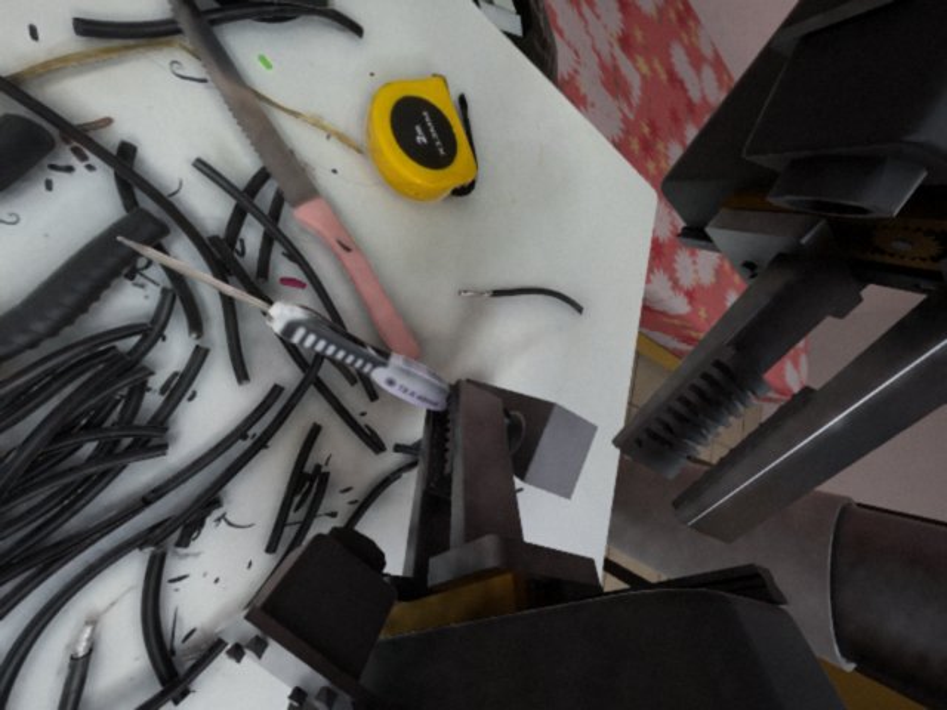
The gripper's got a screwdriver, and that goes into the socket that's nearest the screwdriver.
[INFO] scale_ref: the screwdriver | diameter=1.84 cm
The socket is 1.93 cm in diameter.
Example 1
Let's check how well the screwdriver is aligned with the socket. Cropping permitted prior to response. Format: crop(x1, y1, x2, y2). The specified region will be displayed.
crop(380, 320, 600, 540)
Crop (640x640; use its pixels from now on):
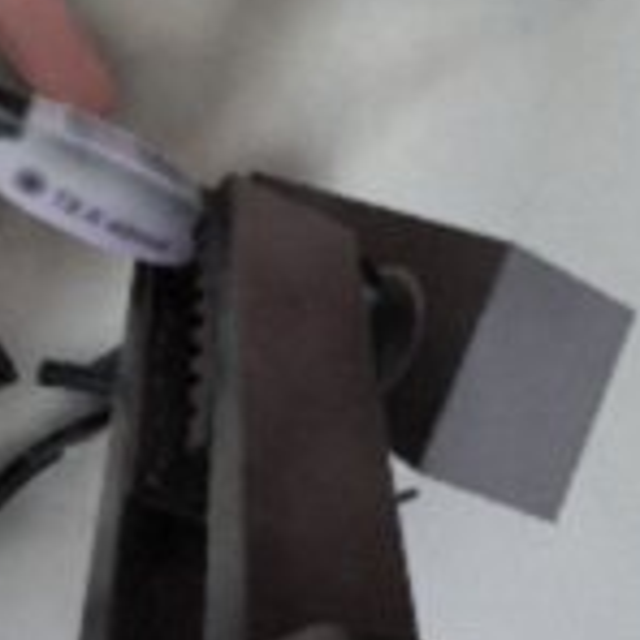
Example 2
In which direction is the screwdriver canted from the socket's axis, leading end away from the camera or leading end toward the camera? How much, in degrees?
Toward, 1°
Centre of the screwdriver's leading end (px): [347, 307]
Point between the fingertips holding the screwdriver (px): [243, 247]
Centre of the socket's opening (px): [373, 330]
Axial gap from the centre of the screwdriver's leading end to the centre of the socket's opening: 5.3 mm
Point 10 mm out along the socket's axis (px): [326, 309]
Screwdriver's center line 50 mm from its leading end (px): [79, 175]
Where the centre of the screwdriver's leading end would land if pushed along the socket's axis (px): [371, 318]
